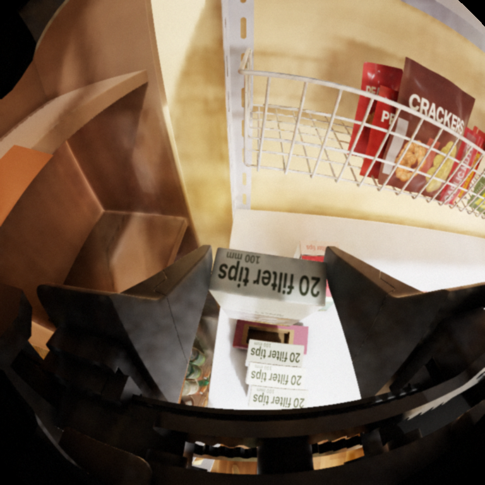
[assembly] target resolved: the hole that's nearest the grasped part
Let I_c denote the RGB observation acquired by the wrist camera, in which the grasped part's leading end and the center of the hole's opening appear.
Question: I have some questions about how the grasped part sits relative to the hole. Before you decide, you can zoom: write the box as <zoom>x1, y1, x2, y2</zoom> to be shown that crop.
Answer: <zoom>170, 200, 350, 380</zoom>
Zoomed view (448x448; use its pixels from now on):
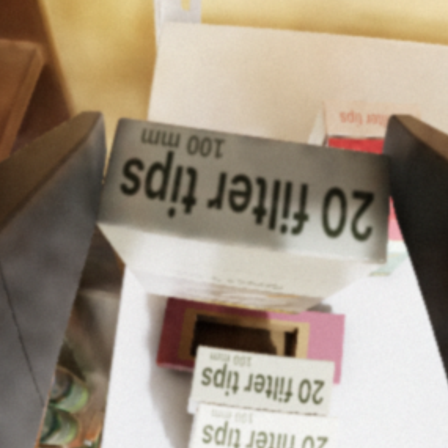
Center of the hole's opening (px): (244, 341)
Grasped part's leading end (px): (226, 274)
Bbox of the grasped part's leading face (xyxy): [144, 233, 305, 315]
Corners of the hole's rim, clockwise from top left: (196, 313), (298, 326), (294, 368), (189, 355)
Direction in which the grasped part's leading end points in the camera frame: [0.03, 0.45, 0.89]
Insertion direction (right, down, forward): [0.01, 0.57, 0.82]
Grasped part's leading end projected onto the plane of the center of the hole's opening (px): (212, 334)
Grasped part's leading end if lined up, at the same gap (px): (275, 285)
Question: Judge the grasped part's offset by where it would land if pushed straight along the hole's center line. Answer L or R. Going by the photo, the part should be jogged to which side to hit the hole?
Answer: R
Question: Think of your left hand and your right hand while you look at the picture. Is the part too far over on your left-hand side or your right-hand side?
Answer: It's too far over on the left-hand side.
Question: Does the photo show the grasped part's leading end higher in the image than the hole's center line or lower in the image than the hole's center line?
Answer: Higher
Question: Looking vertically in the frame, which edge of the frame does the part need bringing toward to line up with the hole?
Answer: The bottom edge
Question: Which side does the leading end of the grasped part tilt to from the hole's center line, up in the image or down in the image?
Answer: Up
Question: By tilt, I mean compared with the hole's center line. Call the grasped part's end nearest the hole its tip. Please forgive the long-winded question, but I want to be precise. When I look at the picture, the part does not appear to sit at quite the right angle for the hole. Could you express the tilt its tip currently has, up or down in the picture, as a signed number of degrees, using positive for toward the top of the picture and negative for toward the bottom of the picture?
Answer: +8°
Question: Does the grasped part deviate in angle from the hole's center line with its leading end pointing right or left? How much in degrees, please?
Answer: 2 degrees right
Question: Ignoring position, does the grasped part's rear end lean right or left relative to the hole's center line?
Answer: Left
